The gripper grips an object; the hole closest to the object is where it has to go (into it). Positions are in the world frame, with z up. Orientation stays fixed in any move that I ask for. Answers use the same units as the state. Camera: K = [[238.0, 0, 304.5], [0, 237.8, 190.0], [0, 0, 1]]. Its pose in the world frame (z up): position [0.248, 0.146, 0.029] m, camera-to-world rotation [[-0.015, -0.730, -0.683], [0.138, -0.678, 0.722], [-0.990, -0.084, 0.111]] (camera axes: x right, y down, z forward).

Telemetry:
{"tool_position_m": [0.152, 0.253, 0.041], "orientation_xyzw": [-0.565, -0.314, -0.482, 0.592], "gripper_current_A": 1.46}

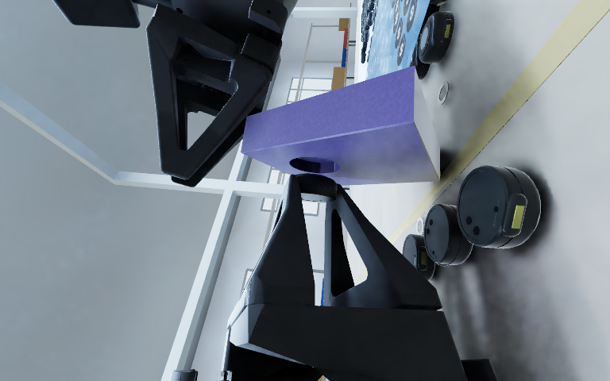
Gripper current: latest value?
1.46 A
